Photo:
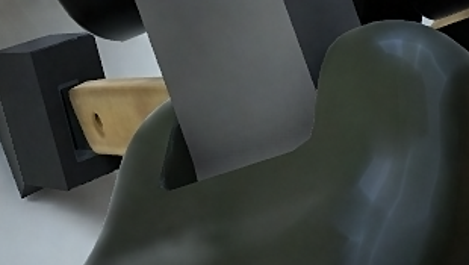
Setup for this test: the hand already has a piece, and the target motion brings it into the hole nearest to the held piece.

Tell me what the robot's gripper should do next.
Swing the piece's tail end 11° farther from the camera, pivoting on its leading end. Turn it 7° clockwise, as seen from its tail end. Shift the piece 1.1 mm down in the image. Then guide it straight in.
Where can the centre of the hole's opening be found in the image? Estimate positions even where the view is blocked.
(77, 120)
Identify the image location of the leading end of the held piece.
(86, 118)
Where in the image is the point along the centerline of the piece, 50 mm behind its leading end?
(136, 118)
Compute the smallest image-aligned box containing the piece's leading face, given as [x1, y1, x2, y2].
[68, 86, 106, 148]
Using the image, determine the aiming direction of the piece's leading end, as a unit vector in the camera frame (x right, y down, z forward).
[-0.52, 0.08, 0.85]
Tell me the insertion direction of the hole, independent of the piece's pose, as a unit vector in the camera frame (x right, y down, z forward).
[-0.68, 0.04, 0.73]
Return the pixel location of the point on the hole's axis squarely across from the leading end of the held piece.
(85, 121)
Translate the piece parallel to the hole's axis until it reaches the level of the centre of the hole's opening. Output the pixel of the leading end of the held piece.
(78, 117)
